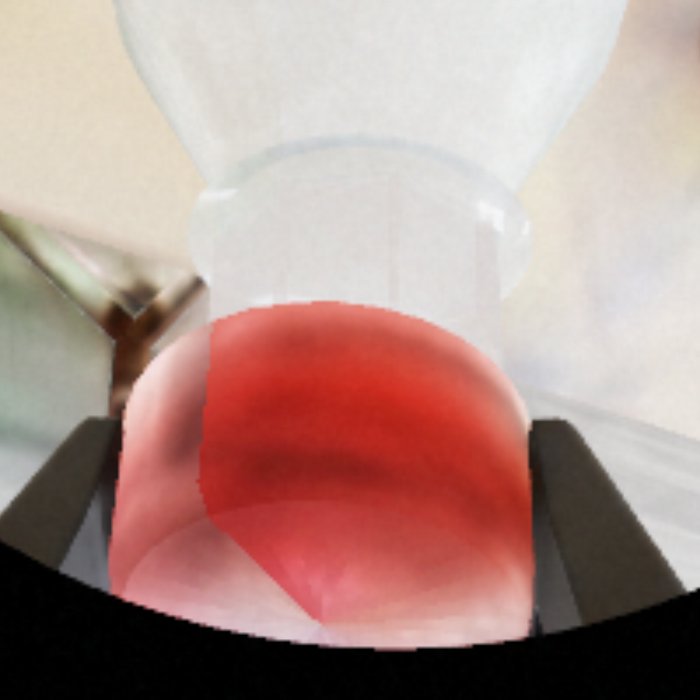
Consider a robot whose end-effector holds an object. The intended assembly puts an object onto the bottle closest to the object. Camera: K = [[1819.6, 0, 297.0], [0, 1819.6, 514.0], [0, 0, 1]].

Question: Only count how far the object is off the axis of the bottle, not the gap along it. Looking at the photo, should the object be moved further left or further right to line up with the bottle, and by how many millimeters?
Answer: Further right, 2.2 mm

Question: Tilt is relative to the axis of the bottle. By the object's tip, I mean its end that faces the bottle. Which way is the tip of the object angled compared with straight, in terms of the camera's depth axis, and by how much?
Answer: Away from the camera, 10°

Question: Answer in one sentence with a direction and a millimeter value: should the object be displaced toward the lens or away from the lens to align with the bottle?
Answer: It should be displaced 13.5 mm away from the lens.
